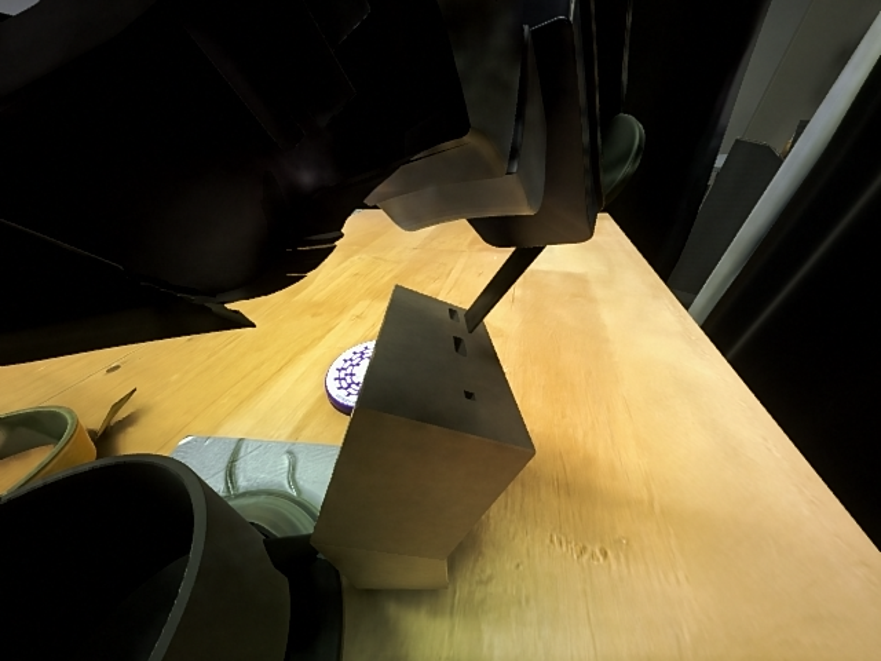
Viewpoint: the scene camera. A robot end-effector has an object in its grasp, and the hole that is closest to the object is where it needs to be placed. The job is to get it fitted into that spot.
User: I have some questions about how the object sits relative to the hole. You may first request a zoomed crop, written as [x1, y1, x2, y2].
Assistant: [390, 200, 570, 380]
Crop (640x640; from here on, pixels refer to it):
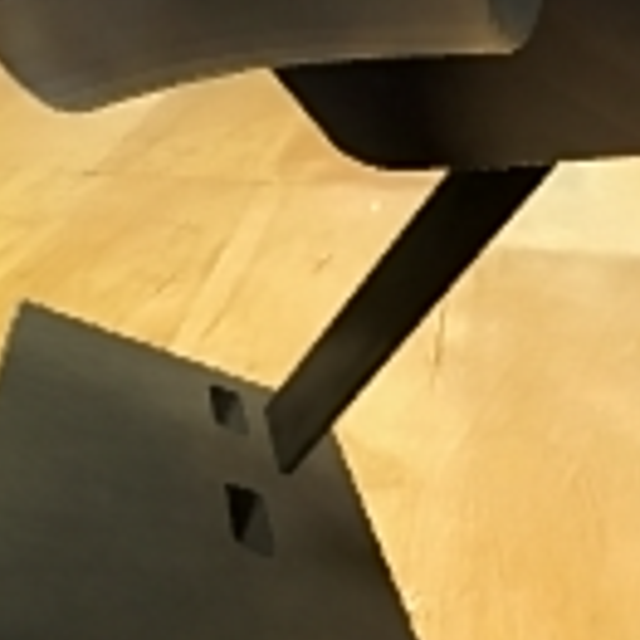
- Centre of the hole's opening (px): (249, 518)
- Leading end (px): (272, 444)
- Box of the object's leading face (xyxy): [259, 411, 286, 480]
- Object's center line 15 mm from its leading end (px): (380, 307)
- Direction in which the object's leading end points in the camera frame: [-0.47, 0.65, 0.59]
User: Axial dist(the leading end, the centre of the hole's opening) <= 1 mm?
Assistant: No
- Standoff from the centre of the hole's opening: 7.3 mm
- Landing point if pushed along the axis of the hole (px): (237, 514)
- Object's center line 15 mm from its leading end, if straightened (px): (355, 280)
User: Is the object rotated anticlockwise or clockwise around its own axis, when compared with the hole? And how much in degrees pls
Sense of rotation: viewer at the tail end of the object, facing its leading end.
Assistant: 12.3° anticlockwise
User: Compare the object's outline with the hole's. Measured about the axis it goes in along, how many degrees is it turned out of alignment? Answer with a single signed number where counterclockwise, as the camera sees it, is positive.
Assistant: +12.3 degrees
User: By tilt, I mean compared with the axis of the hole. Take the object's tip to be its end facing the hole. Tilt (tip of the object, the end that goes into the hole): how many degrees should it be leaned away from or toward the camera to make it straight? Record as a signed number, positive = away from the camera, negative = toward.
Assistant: -10.2°
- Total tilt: 14.2°
